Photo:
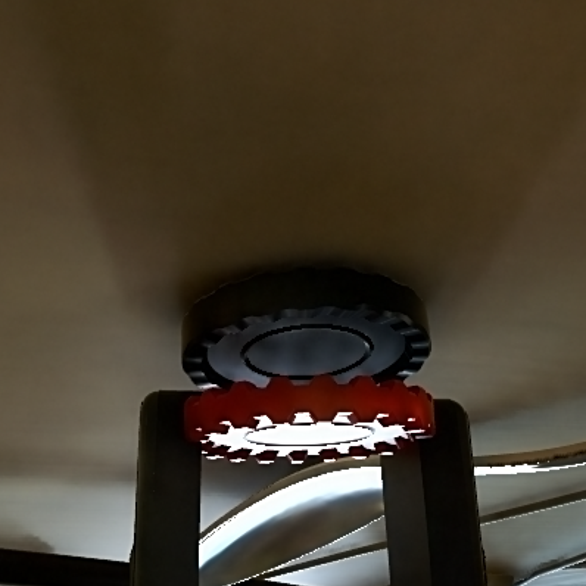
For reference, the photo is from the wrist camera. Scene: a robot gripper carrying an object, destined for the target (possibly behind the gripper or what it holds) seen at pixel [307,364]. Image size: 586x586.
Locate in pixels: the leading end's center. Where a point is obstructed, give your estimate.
(307, 403)
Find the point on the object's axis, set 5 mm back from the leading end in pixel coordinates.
(308, 442)
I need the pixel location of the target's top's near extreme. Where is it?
(304, 308)
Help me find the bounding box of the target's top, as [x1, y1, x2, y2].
[182, 307, 431, 408]
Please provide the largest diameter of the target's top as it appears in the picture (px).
250
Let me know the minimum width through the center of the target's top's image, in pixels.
100
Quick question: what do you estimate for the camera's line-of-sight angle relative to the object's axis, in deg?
78.2
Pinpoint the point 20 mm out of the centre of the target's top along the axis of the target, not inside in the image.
(319, 518)
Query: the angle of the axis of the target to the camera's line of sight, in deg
66.9
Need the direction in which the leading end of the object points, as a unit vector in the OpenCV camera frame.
[-0.04, -0.97, 0.24]
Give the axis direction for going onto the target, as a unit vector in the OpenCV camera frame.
[-0.08, -0.92, 0.39]
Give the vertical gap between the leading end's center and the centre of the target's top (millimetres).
4.7
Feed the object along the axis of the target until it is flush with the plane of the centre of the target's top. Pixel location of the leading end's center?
(305, 369)
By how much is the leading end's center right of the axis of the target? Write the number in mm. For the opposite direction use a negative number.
-0.4
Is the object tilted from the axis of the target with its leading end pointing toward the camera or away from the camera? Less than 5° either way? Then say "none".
toward
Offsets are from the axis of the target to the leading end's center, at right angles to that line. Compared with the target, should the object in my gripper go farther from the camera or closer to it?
It should go closer to the camera.
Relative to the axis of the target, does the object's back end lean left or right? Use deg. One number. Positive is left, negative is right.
2.0
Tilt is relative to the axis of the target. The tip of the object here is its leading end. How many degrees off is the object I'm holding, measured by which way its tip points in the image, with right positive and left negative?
2.0°
